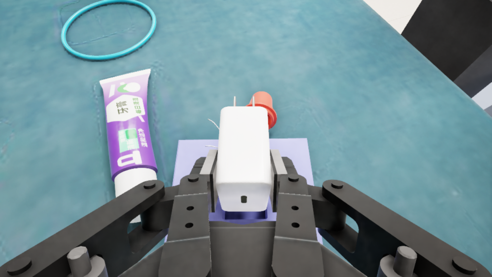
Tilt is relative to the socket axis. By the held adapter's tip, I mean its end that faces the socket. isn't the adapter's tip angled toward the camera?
yes
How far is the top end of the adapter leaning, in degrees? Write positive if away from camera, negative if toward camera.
+4°
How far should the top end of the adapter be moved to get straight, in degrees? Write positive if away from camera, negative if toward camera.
-4°
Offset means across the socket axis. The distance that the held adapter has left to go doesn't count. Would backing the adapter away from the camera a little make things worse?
Yes
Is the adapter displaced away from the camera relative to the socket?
Yes
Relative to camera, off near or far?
Far
